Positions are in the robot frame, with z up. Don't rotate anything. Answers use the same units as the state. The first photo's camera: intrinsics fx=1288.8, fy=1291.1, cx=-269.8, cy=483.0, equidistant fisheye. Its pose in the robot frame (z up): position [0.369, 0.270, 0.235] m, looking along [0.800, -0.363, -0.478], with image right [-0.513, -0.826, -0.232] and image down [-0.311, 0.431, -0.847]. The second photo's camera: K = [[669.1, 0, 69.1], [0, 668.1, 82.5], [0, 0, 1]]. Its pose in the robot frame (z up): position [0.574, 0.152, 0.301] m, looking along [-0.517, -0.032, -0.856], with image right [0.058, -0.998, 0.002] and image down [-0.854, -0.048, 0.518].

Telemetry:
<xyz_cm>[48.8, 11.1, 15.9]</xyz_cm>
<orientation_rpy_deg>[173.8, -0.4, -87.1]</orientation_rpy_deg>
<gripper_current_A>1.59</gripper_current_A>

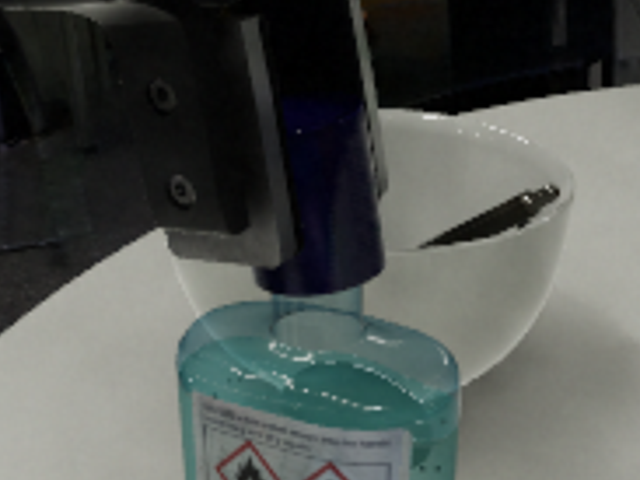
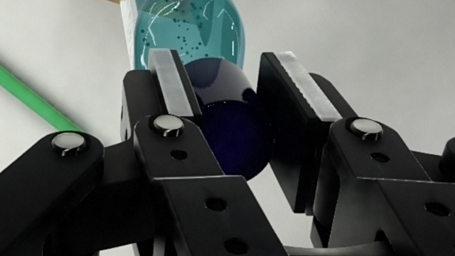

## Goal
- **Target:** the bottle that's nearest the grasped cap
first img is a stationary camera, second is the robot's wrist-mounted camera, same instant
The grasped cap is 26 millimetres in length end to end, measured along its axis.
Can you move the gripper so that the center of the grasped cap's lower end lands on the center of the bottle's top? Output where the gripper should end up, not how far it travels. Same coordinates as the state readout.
[48.7, 11.3, 15.0]
